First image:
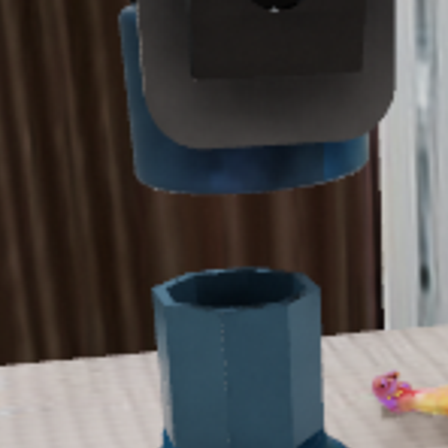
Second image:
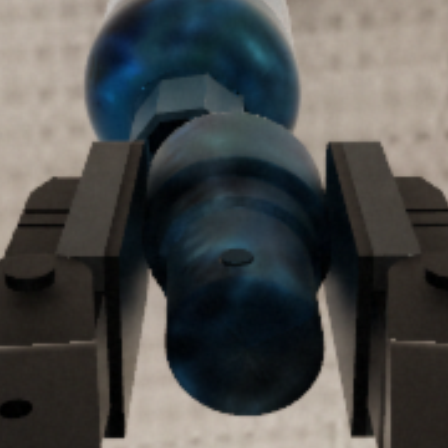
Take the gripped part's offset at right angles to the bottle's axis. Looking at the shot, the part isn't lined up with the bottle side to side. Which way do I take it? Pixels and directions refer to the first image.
Left

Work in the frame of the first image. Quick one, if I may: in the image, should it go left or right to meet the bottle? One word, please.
left

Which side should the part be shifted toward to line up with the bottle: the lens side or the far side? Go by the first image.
the far side

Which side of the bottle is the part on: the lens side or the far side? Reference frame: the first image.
the lens side
